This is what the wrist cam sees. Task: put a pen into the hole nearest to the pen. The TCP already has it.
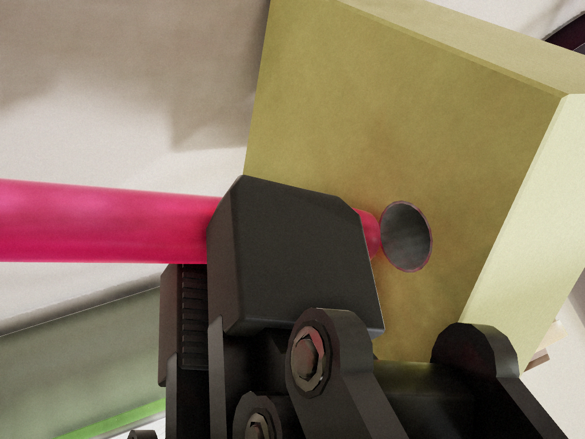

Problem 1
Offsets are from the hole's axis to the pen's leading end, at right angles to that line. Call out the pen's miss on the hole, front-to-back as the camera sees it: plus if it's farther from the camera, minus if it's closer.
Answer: +6.3 mm
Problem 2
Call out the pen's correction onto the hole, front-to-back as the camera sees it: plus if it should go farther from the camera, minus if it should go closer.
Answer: -6.3 mm
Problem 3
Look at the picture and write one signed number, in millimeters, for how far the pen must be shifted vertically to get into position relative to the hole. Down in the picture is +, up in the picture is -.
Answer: +1.1 mm
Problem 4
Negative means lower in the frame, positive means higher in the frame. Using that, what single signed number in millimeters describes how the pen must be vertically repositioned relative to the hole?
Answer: -1.1 mm
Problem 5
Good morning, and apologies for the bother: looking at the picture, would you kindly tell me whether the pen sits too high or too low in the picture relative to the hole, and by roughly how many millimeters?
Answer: Too high, by 1.1 mm
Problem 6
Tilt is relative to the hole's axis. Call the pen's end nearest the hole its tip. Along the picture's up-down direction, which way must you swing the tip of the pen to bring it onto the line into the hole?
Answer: Upward
